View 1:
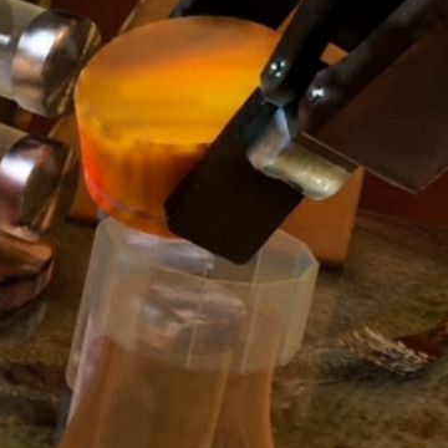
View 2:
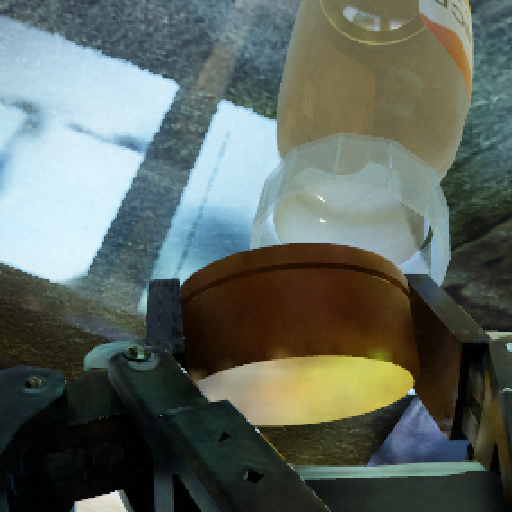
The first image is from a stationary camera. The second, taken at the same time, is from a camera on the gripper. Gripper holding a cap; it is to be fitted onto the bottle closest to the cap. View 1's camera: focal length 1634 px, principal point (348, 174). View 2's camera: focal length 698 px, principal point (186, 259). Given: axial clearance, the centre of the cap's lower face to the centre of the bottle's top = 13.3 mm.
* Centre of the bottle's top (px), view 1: (212, 242)
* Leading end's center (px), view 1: (203, 166)
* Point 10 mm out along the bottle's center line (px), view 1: (221, 199)
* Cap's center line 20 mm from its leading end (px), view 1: (195, 91)
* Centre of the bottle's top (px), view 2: (344, 261)
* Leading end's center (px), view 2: (287, 297)
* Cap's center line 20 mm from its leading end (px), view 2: (296, 379)
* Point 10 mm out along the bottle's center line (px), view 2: (341, 289)
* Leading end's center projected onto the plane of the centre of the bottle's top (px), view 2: (295, 260)
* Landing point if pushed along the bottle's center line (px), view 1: (192, 222)

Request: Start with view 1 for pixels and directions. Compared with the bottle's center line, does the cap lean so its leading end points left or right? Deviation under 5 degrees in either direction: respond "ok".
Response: Right

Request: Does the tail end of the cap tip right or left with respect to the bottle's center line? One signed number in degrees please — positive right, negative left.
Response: -14

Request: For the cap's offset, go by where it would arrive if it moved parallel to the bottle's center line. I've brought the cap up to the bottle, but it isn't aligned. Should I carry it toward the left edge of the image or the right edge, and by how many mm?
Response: The right edge, 5 mm

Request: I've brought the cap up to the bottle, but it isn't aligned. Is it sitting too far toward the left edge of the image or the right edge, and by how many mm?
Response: The left edge, 5 mm

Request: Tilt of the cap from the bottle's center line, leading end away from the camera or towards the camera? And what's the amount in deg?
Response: Away, 20 degrees

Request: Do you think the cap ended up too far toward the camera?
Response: No

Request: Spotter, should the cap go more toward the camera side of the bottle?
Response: Yes

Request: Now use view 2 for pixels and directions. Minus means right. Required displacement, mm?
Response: -12 mm
